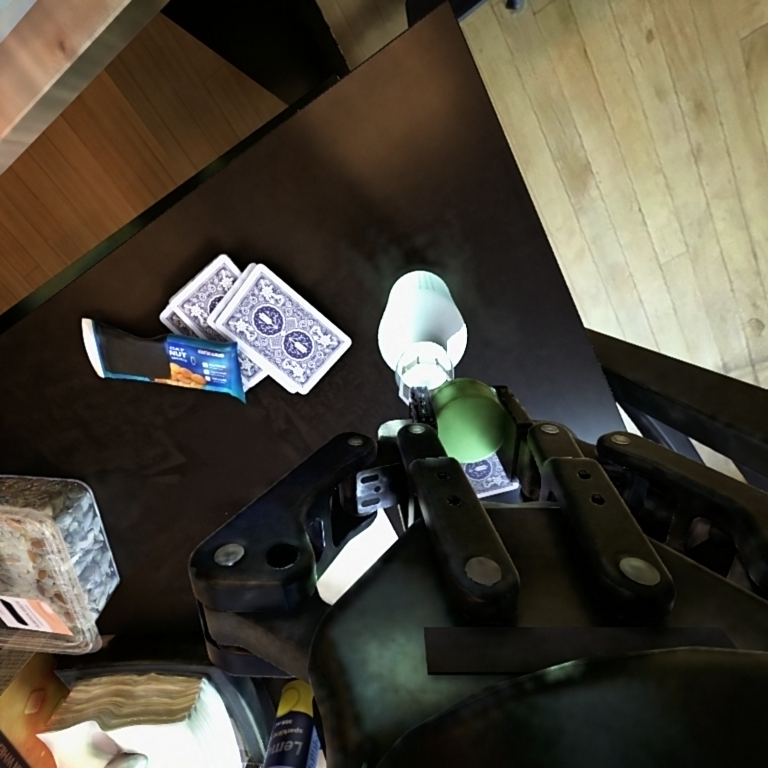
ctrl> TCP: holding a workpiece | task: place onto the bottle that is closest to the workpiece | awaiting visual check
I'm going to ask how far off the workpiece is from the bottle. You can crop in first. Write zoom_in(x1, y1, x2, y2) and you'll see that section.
zoom_in(350, 320, 550, 520)
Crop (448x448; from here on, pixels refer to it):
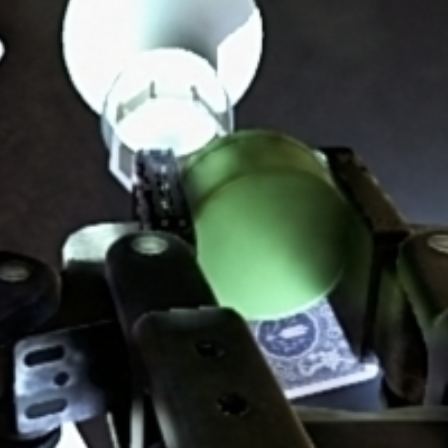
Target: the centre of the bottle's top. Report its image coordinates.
[168, 152]
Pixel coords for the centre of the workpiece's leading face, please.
[250, 204]
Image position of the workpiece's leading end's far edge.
[259, 273]
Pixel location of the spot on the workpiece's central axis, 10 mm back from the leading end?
[261, 230]
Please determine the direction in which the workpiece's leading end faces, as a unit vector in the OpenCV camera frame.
[0.00, -0.37, 0.93]
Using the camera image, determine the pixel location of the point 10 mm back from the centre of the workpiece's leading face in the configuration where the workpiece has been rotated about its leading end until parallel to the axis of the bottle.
[257, 233]
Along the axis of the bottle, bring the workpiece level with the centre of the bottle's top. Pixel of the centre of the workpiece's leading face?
[243, 174]
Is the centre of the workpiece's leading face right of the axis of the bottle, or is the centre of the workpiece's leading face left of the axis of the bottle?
Right
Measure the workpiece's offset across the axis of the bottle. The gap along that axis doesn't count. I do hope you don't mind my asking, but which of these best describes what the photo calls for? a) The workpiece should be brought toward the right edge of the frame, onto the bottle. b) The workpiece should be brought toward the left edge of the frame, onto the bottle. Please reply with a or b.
b
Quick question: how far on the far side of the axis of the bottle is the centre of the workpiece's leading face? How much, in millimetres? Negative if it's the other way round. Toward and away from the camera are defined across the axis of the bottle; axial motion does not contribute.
6.5
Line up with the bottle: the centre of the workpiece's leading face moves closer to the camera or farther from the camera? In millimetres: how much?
6.5 mm closer
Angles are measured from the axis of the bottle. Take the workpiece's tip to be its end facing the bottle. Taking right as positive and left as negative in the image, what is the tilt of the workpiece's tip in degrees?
-4°
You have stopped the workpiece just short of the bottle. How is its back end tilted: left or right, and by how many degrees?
Right, 4°
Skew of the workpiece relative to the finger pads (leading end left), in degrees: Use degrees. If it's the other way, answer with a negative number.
0
